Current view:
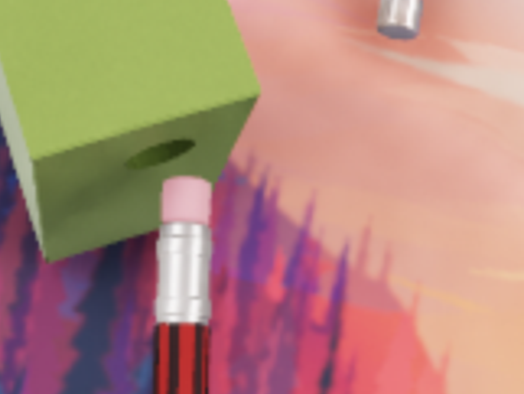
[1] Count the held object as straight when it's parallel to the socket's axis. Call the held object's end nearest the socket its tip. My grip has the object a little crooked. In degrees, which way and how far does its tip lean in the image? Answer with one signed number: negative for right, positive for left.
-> -20°
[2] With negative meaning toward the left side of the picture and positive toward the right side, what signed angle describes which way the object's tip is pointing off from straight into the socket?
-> +20°
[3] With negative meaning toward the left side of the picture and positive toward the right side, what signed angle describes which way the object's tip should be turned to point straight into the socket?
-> -20°
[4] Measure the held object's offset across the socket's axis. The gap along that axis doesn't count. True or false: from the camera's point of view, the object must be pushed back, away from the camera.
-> True
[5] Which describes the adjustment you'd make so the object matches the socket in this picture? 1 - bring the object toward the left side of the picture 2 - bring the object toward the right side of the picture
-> 1
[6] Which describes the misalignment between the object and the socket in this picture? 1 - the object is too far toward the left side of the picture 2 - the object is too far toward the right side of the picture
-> 2
